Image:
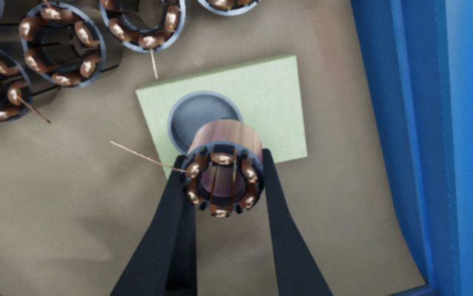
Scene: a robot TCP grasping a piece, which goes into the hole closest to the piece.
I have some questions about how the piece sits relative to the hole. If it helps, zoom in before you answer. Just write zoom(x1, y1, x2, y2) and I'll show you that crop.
zoom(140, 30, 350, 240)
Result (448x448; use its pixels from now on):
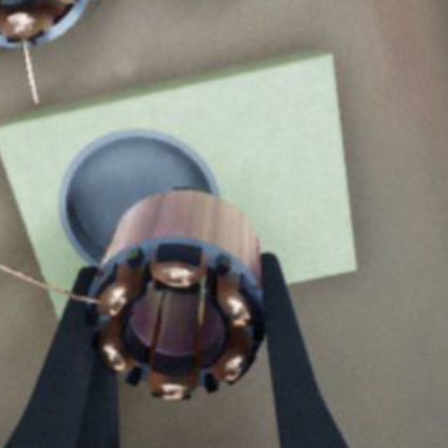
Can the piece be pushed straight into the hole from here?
Not yet. Tilt the piece's rear end 4° right and 5° towards the camera, pivoting on its leading end. Shift the piece 13 mm left and 4 mm towards the camera. Then guide it straight in.
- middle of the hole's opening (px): (140, 209)
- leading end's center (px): (187, 252)
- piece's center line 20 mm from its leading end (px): (180, 296)
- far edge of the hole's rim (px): (134, 276)
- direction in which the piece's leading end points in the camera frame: [0.05, -0.48, 0.88]
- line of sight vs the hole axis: 21°
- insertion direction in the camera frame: [-0.03, -0.41, 0.91]
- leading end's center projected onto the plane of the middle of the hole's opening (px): (187, 229)
